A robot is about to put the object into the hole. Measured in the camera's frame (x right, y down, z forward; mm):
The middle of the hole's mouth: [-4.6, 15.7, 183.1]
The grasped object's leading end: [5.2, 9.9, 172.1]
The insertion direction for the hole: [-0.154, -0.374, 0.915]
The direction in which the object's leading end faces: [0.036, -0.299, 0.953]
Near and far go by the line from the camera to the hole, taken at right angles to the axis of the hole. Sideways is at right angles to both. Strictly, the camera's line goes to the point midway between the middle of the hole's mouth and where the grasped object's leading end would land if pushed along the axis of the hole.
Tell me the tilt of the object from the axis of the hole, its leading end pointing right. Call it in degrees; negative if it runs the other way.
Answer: 9
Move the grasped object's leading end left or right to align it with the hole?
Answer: left
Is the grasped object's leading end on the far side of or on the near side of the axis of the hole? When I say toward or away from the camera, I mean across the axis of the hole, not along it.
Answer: near side
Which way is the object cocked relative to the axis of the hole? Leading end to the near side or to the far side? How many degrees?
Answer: 8° to the far side
